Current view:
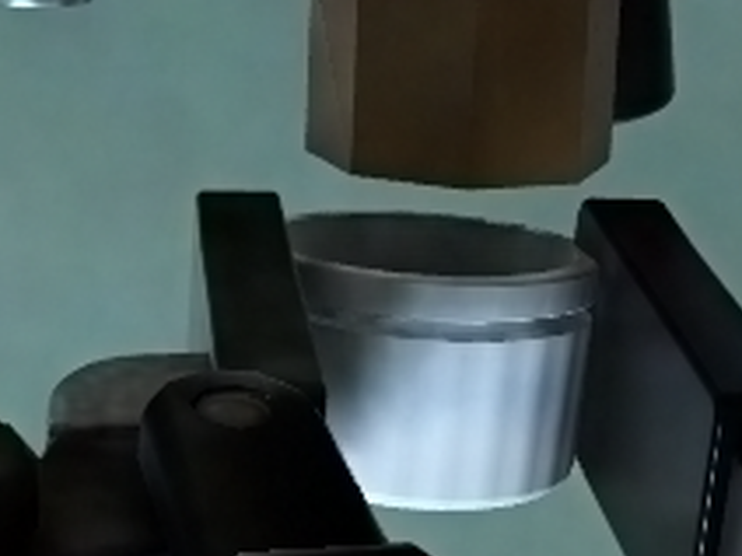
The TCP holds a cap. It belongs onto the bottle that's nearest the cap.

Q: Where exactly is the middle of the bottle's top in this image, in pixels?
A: (456, 155)
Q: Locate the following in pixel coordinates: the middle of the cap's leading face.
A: (422, 242)
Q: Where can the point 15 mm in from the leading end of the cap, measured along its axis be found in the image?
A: (412, 412)
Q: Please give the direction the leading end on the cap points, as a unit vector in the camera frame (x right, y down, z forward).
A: [0.04, -0.99, -0.13]
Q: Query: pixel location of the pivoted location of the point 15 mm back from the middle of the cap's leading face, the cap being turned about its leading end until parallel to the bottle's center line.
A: (415, 409)
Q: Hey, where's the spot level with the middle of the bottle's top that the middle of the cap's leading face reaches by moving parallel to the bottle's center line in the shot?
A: (427, 143)
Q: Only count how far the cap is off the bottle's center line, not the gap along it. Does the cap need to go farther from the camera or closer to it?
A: Closer to the camera, by 4.1 mm.
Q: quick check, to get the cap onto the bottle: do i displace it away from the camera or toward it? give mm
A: toward the camera, 4.1 mm
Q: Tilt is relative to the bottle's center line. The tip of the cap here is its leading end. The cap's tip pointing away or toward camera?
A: away
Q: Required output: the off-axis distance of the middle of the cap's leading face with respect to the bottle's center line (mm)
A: 4.8 mm
